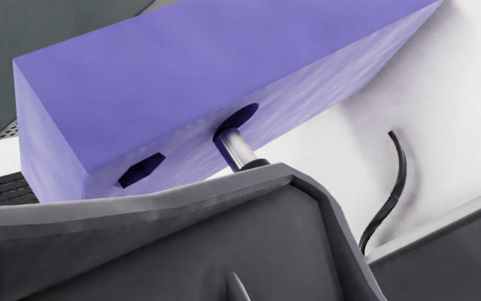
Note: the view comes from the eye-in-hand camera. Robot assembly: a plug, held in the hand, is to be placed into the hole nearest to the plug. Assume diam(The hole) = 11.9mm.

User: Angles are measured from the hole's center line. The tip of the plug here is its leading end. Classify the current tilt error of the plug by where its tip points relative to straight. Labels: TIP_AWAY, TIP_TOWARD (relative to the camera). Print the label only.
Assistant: TIP_AWAY
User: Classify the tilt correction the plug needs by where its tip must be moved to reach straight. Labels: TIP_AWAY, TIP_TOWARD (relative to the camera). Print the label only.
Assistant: TIP_TOWARD
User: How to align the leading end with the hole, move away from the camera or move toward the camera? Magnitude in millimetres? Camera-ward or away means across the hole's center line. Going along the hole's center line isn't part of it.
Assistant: away, 4.5 mm
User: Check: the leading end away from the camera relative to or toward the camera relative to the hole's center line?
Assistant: toward
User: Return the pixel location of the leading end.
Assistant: [223, 132]
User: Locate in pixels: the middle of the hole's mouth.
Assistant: [236, 121]
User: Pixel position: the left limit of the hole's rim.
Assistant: [213, 138]
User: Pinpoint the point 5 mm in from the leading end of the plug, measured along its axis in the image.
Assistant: [236, 151]
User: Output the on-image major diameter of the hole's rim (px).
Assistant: 56 px
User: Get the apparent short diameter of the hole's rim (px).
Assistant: 14 px
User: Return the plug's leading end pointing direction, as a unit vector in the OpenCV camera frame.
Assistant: [-0.52, -0.75, 0.42]
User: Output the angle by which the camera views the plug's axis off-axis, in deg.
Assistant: 63 degrees
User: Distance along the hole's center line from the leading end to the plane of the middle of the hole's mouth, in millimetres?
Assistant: 1.6 mm
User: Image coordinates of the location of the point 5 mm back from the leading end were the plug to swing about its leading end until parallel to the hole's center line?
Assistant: [237, 152]
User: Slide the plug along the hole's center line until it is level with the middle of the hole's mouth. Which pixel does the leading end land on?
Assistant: [218, 126]
